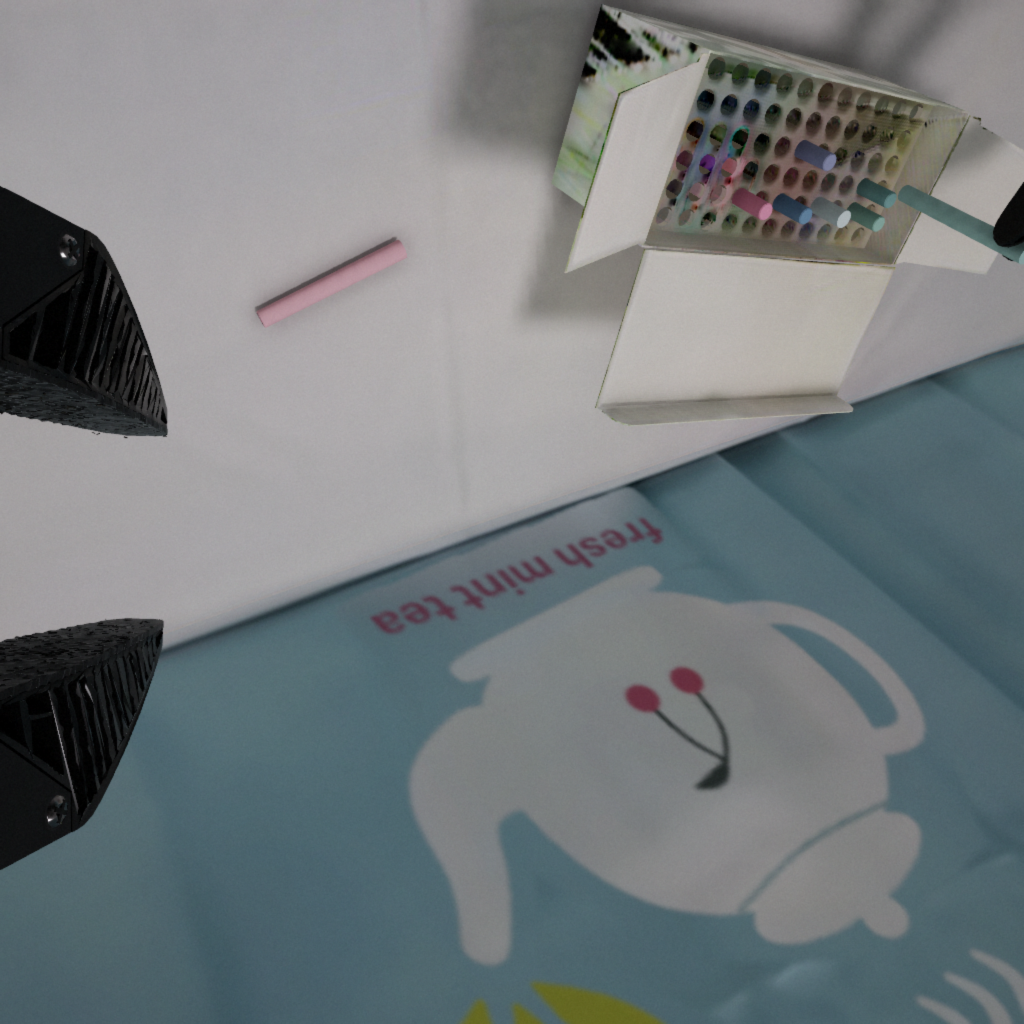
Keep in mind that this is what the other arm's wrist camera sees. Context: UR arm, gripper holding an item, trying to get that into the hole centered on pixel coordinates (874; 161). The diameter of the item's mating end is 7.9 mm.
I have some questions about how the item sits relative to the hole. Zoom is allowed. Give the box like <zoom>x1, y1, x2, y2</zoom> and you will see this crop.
<zoom>860, 90, 1010, 240</zoom>
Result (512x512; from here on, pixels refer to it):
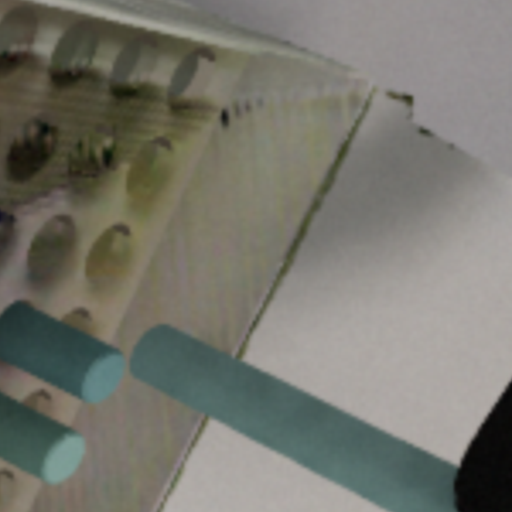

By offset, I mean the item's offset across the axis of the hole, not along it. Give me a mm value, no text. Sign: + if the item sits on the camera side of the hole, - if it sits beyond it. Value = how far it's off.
2.5

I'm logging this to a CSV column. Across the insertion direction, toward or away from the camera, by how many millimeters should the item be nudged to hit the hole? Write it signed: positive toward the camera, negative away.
-2.5
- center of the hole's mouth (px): (50, 244)
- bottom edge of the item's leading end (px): (132, 377)

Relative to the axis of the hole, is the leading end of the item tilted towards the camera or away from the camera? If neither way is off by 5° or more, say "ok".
ok

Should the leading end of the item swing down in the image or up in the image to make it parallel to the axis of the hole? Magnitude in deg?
down, 1°
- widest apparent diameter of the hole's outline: 69 px
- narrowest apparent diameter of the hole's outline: 37 px
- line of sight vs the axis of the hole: 54°
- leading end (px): (149, 350)
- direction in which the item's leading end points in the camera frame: [-0.47, -0.60, 0.64]
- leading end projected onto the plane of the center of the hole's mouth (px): (15, 285)
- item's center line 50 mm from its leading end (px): (436, 496)

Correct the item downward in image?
No

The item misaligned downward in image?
Yes
